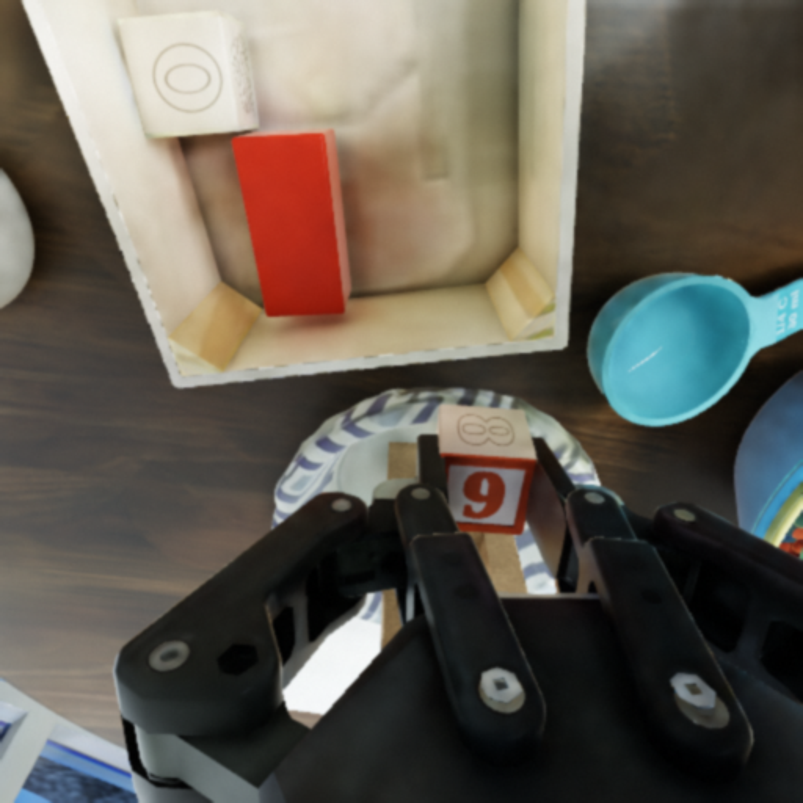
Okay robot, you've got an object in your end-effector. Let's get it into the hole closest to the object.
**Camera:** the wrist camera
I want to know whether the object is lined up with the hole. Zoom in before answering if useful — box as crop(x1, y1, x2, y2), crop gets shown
crop(340, 380, 620, 660)
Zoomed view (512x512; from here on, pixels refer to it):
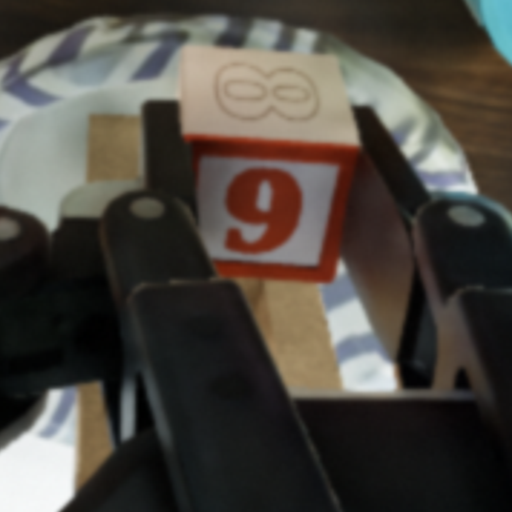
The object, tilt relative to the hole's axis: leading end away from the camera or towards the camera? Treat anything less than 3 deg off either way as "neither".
neither
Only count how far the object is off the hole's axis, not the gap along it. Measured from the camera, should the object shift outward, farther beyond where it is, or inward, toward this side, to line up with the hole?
Outward
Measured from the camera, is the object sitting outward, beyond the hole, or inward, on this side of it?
Inward
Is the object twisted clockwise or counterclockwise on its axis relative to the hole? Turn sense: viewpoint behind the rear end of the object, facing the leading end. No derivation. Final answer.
clockwise
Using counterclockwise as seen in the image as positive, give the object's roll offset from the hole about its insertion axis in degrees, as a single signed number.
-3
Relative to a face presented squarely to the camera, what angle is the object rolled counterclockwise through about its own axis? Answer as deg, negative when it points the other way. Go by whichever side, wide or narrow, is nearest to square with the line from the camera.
10
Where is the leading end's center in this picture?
(245, 221)
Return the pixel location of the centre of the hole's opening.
(201, 329)
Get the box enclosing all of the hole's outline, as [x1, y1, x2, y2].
[127, 273, 285, 394]
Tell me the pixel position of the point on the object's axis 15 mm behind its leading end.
(255, 157)
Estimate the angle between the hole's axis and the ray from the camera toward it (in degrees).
43
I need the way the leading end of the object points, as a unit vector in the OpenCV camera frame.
[-0.04, 0.86, 0.51]
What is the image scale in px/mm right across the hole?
4.9
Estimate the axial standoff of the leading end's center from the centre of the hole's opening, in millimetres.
33
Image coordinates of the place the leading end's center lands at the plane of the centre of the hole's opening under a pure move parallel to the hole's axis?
(224, 343)
